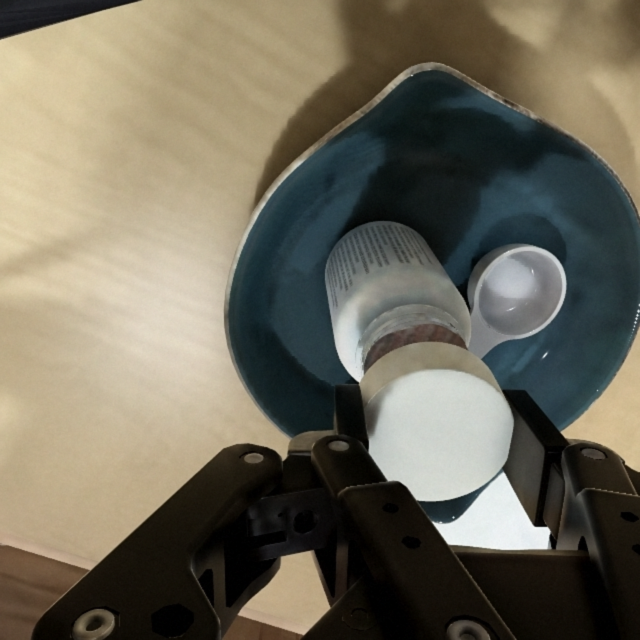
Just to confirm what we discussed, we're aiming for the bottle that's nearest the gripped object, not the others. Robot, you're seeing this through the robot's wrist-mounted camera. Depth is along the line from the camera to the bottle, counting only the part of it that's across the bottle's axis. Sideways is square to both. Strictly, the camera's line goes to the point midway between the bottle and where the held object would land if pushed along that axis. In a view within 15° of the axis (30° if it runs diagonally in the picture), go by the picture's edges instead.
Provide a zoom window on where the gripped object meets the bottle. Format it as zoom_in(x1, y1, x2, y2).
zoom_in(220, 280, 480, 540)
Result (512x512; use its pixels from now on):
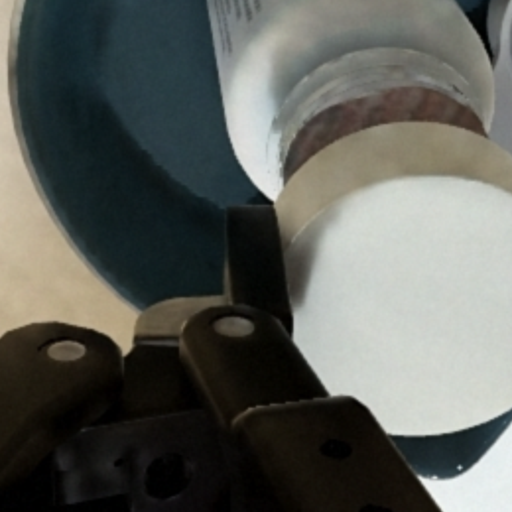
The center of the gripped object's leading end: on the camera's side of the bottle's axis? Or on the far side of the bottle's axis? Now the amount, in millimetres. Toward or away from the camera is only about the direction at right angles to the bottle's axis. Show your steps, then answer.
Leading end at [405, 250], bottle at [392, 183]
Gap along the axis ≈ 17.1 mm
Pushed straight on, it lands at [383, 189]
Its miss has a component of 3.0 px away from the camera
Scale that way ≈ 4.93 px/mm
Offset = 3.0 / 4.93 = 0.6 mm
=> Far side, 0.6 mm
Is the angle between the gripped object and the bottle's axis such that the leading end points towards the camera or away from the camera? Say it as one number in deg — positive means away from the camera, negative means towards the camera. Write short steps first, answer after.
If it were straight, the gripped object would be seen about 39° from end-on
It's seen about 32° from end-on
Its rear end leans 39 - 32 = 7° towards the camera, so its leading end points away from the camera
=> 7
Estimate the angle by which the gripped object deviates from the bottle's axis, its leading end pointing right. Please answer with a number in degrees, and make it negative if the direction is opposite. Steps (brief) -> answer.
Leading end at [405, 250]
10 mm back along its center line: [416, 286]
If it were straight, that would be at [420, 291]
The difference has a component of 2.8 px left
At about 6.92 px/mm, that's 2.8 / 6.92 = 0.4 mm
Its rear end leans asin(0.4 / 10) = 2° that way, so its leading end points right
=> 2
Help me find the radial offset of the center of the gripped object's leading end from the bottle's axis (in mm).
1.9 mm
